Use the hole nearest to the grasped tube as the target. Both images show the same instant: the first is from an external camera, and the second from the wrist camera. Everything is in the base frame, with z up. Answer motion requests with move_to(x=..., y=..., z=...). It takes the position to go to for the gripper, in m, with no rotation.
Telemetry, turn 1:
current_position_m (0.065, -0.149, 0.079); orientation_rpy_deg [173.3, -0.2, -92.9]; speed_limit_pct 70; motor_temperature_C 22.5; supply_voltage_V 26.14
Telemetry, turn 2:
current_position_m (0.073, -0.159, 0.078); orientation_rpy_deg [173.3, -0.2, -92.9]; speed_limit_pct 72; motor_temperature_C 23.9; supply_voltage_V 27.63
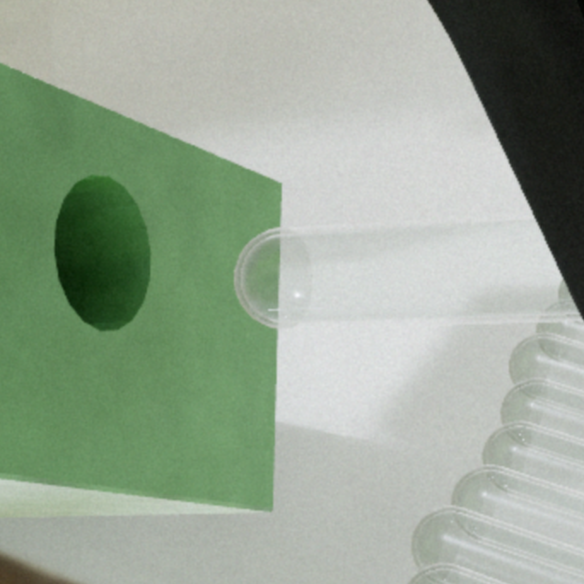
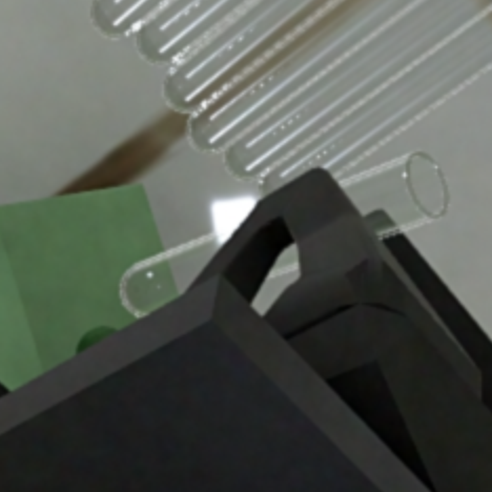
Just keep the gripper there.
move_to(x=0.073, y=-0.159, z=0.078)

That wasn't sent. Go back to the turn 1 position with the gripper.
move_to(x=0.065, y=-0.149, z=0.079)
